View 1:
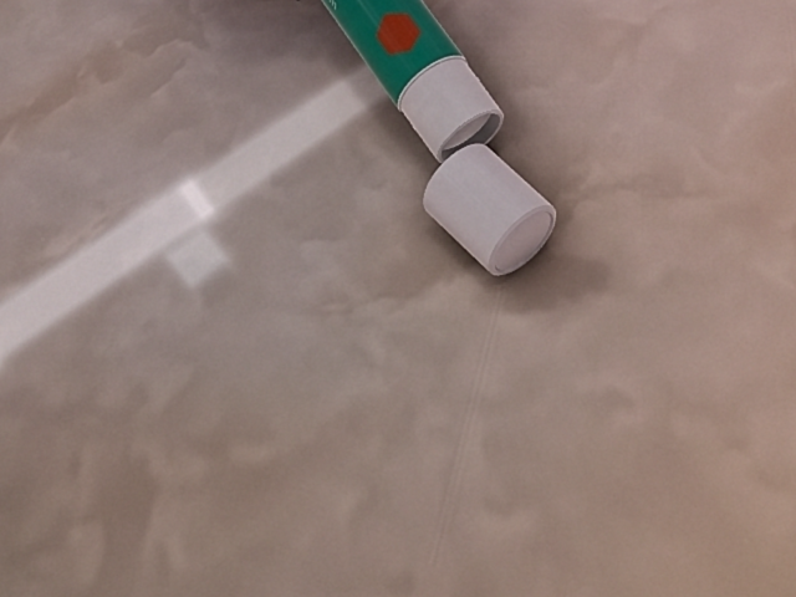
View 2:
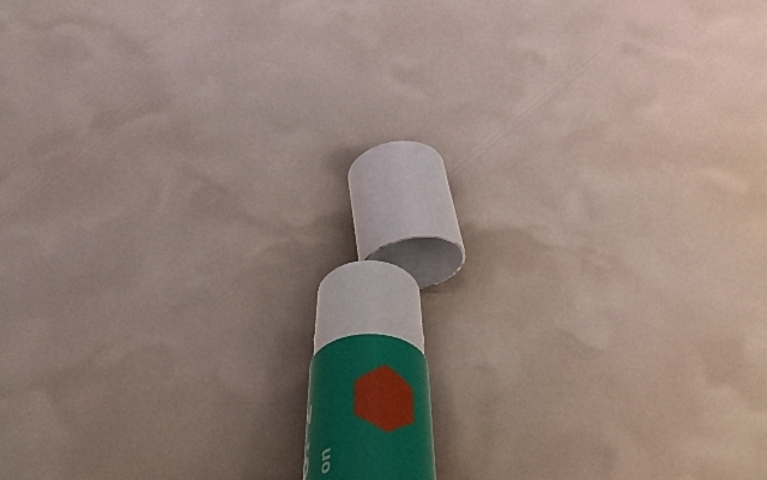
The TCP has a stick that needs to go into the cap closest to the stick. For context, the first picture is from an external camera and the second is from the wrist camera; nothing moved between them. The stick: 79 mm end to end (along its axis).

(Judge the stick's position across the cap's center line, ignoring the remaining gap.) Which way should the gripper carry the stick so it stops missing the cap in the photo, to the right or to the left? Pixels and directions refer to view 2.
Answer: It should carry it to the right.

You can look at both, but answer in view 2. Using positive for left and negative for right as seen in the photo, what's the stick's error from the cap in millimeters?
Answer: +8.7 mm

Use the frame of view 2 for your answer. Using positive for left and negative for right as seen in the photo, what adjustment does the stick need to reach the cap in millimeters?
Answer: -8.7 mm

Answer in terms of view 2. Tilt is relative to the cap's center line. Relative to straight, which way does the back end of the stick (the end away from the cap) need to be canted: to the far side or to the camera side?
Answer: Far side

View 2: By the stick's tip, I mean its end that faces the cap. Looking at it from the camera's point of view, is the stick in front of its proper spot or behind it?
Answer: front

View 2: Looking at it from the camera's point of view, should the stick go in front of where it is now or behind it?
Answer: behind

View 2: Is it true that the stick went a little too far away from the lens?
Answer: No

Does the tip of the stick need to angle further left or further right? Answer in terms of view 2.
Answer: Further left
